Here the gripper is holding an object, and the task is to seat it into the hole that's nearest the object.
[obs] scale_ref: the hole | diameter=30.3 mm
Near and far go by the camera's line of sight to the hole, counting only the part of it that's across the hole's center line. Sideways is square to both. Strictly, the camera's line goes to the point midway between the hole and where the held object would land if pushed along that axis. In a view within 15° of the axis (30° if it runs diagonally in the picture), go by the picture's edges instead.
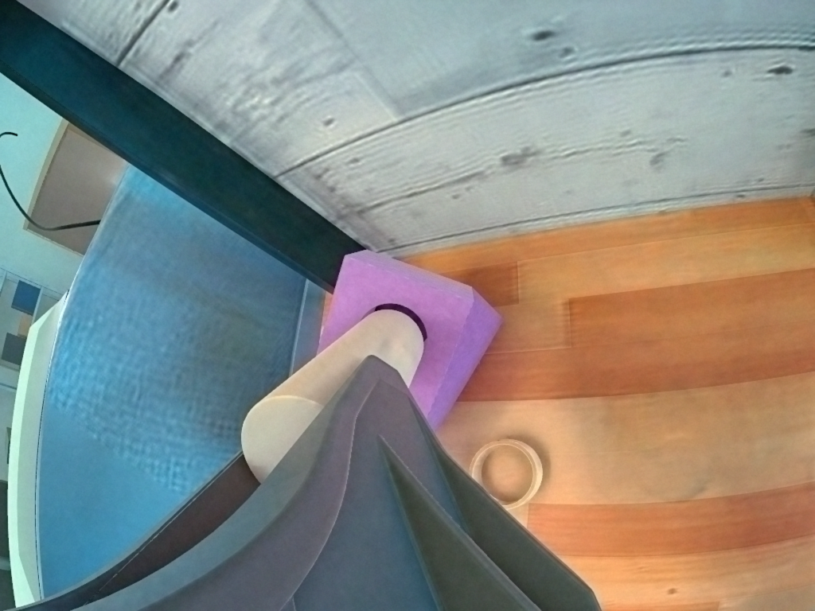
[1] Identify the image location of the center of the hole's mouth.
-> (391, 338)
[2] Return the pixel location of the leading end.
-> (389, 343)
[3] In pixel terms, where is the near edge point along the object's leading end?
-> (406, 314)
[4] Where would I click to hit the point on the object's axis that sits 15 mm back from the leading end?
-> (381, 354)
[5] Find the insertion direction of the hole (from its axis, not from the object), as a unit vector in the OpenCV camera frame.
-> [0.14, -0.20, 0.97]
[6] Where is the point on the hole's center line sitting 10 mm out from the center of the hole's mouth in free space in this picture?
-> (387, 345)
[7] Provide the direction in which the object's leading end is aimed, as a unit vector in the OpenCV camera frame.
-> [0.16, -0.18, 0.97]
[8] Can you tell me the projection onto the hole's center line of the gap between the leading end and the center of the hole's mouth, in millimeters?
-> 2 mm
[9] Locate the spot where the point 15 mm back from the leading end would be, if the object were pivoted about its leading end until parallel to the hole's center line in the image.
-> (381, 355)
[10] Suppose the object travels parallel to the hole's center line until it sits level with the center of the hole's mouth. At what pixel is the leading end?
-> (389, 342)
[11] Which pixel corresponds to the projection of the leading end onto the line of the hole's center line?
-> (390, 340)
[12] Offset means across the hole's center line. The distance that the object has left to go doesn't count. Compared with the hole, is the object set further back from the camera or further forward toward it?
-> Further back
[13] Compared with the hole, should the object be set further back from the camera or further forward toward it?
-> Further forward
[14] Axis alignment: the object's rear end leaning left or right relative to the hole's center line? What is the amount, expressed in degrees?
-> Left, 2 degrees
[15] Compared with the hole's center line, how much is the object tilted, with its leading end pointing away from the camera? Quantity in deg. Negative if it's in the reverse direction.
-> 1
